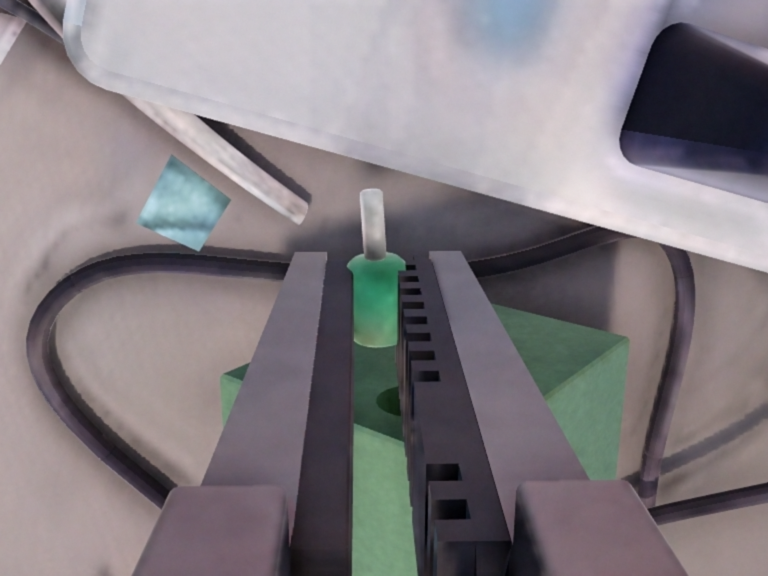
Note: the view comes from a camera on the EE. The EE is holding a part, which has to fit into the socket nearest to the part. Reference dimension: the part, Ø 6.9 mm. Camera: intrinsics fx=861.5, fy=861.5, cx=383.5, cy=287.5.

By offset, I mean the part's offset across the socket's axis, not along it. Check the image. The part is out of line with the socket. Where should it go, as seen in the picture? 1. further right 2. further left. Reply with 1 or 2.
1
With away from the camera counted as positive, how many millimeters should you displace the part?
5 mm
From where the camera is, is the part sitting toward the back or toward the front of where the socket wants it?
front
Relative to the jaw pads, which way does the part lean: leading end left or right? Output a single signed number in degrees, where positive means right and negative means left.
4
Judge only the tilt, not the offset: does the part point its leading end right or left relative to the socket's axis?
right
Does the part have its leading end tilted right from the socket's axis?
yes
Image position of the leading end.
[380, 337]
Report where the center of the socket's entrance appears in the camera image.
[412, 400]
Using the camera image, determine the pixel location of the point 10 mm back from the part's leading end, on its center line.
[375, 250]
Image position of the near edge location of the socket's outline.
[412, 417]
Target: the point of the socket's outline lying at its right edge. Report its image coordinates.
[448, 401]
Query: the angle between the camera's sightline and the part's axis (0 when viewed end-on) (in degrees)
68
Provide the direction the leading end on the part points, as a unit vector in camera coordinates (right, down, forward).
[0.06, 0.95, 0.32]
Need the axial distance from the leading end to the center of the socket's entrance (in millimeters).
10
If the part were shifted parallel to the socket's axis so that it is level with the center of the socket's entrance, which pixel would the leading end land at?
[380, 418]
